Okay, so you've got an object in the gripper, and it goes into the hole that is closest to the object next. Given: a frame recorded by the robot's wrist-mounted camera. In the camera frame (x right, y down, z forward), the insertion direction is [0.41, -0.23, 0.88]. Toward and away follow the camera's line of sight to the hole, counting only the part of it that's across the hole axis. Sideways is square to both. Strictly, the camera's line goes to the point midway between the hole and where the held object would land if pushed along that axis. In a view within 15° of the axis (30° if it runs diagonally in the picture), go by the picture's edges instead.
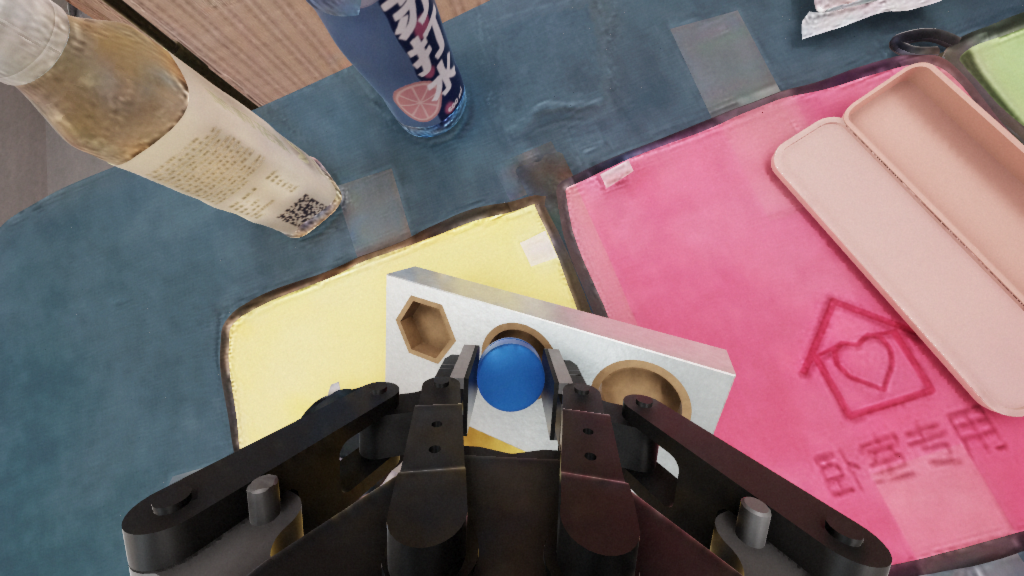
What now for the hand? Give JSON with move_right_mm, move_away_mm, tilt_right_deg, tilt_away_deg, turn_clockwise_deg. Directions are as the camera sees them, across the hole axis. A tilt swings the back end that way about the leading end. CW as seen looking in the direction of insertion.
{"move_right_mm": 0.7, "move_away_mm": 0.0, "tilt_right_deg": -9, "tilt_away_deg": 27, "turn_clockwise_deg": 0}

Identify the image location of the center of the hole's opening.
(518, 362)

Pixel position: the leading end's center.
(510, 368)

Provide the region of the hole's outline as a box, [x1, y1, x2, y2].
[487, 329, 551, 394]

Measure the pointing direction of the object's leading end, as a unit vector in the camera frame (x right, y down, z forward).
[-0.01, 0.01, 1.00]

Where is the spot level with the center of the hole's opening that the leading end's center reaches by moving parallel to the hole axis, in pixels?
(517, 361)
